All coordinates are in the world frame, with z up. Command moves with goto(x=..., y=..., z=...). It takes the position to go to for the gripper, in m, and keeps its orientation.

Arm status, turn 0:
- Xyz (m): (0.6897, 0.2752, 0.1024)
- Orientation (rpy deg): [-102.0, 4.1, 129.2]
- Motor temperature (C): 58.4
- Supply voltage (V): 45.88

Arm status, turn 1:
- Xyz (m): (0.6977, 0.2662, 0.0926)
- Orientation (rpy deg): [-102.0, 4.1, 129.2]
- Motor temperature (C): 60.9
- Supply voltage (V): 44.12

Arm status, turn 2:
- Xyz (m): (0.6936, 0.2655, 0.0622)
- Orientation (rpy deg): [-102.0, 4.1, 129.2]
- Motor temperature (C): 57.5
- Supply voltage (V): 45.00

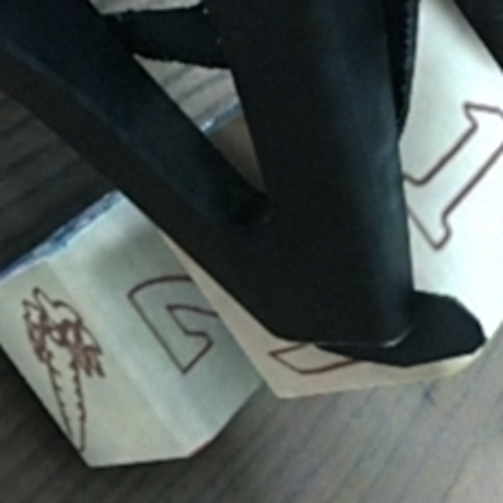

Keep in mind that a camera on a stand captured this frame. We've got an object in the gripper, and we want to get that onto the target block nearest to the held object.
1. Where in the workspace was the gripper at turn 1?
(0.6977, 0.2662, 0.0926)

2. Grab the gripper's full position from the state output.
(0.6936, 0.2655, 0.0622)

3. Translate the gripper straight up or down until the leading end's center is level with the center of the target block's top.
goto(x=0.6936, y=0.2655, z=0.0510)

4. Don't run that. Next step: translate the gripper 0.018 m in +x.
goto(x=0.7116, y=0.2655, z=0.0622)

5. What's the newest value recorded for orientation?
[-102.0, 4.1, 129.2]
